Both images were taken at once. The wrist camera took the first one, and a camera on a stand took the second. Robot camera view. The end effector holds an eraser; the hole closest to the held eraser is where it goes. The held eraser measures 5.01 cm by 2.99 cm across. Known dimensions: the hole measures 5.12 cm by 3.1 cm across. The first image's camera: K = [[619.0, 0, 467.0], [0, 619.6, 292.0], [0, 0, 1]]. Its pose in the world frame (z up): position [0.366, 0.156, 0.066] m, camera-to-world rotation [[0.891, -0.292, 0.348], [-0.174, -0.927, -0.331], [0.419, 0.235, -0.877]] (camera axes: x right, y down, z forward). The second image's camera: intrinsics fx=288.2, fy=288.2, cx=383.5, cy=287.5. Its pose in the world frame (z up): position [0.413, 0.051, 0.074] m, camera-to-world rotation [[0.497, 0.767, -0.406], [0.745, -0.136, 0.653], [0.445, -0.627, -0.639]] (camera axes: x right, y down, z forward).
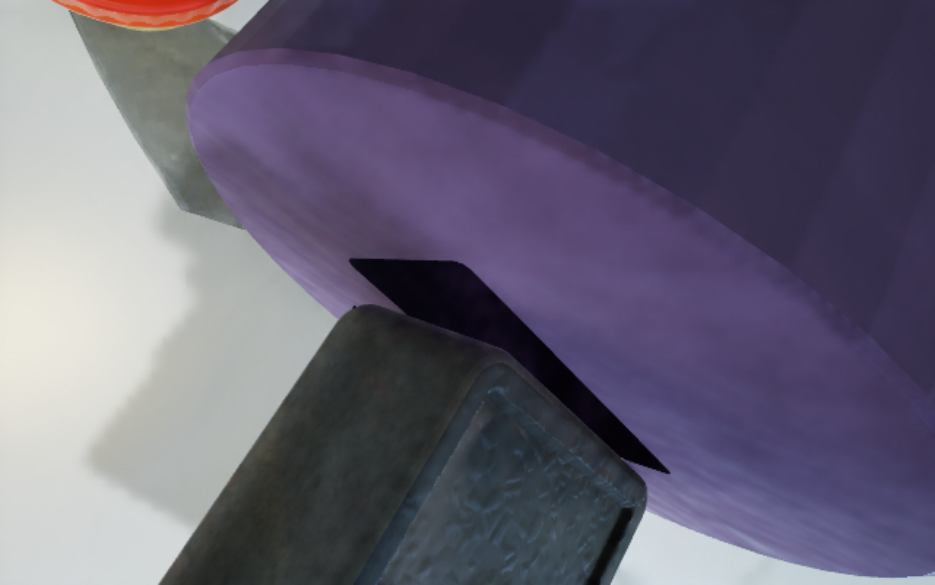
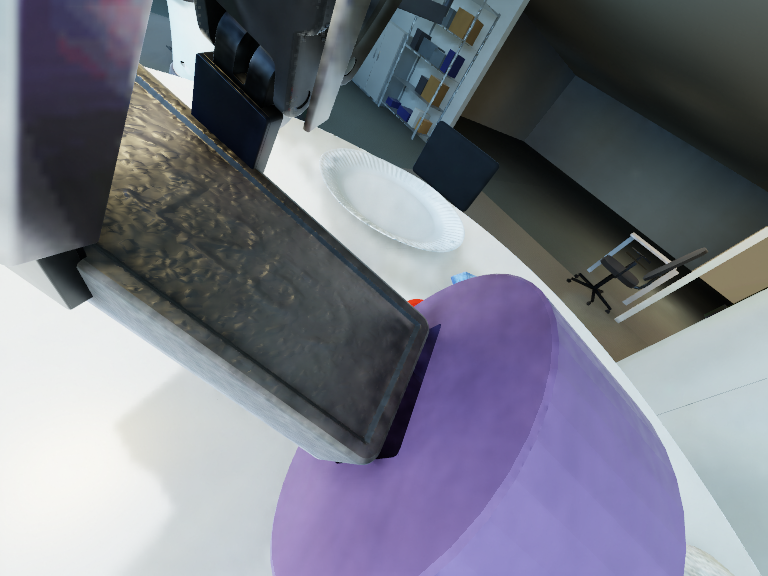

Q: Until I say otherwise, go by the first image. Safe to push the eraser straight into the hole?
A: No. Swing the eraser's tail end 4° towards the camera, pivoting on its leading end. Roll it 8° counterclockwise, as seen from its tail end. Shift the eraser 2.7 mm left and 2.5 mm towards the camera. Then push it straight in.
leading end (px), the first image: (514, 393)
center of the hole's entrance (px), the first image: (509, 367)
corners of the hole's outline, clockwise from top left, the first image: (342, 257), (463, 261), (675, 477), (535, 428)
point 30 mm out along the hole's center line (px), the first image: (398, 552)
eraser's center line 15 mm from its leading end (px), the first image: (464, 482)
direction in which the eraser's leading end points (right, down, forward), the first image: [0.51, -0.82, 0.26]
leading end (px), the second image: (383, 391)
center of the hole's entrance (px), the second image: (392, 386)
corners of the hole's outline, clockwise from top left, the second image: (389, 348), (442, 322), (397, 456), (332, 464)
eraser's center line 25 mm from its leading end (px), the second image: (325, 345)
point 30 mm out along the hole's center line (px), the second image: (329, 328)
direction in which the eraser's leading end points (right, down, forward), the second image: [0.74, 0.65, 0.19]
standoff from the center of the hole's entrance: 2.4 mm
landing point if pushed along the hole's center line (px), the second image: (388, 395)
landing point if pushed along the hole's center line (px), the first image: (522, 380)
